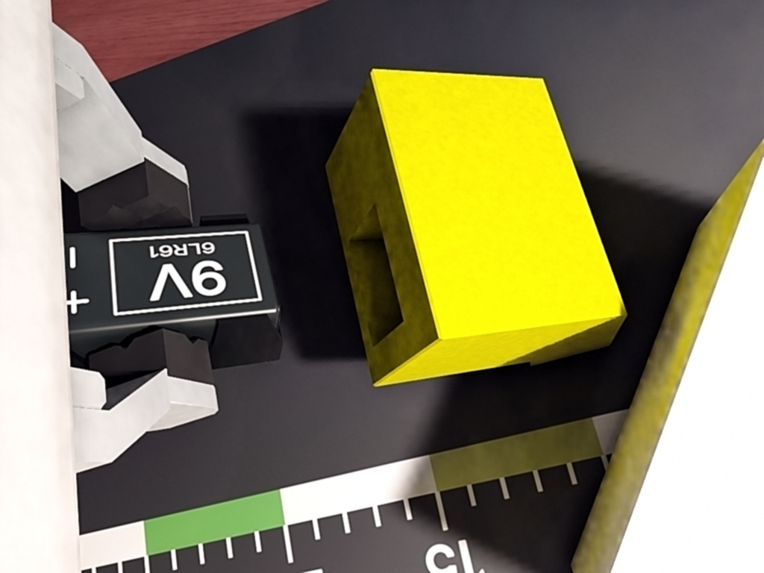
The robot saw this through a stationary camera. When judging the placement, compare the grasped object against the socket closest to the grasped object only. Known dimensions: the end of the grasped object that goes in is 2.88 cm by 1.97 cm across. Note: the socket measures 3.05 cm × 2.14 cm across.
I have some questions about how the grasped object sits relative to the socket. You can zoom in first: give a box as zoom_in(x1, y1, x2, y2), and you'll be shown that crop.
zoom_in(50, 60, 510, 520)
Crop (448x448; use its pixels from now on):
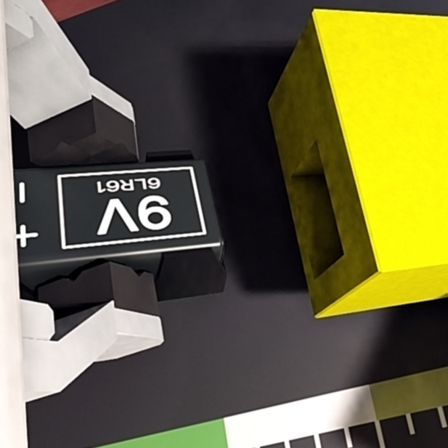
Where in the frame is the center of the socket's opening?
(315, 211)
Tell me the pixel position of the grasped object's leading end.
(216, 222)
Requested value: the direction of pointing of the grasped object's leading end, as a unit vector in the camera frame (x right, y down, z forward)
[0.93, -0.09, 0.35]
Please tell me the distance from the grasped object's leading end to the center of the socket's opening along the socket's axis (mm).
26 mm
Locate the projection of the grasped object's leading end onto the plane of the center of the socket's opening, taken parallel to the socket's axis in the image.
(315, 213)
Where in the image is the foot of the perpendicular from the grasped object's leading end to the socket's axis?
(216, 220)
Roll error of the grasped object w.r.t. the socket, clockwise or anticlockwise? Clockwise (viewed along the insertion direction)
anticlockwise
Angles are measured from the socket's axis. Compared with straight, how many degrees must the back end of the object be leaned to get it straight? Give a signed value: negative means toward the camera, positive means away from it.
-3°
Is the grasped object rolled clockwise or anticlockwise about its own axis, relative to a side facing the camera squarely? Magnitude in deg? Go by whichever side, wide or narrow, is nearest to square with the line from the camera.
anticlockwise, 34 degrees
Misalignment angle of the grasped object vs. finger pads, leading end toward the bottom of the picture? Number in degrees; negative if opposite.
0
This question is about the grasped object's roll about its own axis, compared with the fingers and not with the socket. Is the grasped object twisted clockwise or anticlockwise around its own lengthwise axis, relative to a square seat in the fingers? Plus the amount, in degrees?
anticlockwise, 11 degrees
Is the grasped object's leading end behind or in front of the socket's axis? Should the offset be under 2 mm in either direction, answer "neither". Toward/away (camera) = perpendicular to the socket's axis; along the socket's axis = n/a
neither
